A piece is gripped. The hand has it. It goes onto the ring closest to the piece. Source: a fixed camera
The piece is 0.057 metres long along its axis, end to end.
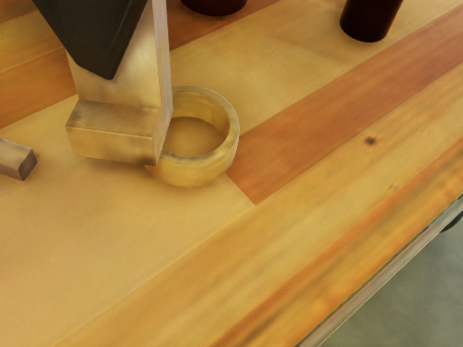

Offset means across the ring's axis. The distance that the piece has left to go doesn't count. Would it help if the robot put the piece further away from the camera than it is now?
Yes

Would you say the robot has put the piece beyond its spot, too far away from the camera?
No

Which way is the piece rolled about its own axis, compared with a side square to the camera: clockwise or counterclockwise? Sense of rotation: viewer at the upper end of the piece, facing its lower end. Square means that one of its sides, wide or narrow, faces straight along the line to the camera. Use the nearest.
clockwise

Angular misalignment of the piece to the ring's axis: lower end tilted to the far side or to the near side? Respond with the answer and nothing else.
near side

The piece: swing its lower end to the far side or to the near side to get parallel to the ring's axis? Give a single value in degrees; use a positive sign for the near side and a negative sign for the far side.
-6

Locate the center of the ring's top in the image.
(188, 122)

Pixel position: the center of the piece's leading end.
(126, 132)

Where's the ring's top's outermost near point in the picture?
(191, 165)

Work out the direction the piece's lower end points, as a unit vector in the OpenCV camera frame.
[-0.05, 0.64, 0.77]

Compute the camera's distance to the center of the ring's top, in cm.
18.5 cm

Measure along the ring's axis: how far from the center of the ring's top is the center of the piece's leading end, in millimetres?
4 mm

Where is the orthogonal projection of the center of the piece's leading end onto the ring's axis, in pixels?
(188, 116)

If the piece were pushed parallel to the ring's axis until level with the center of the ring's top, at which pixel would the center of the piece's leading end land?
(126, 139)

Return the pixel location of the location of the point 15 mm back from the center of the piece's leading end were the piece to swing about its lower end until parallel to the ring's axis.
(122, 105)
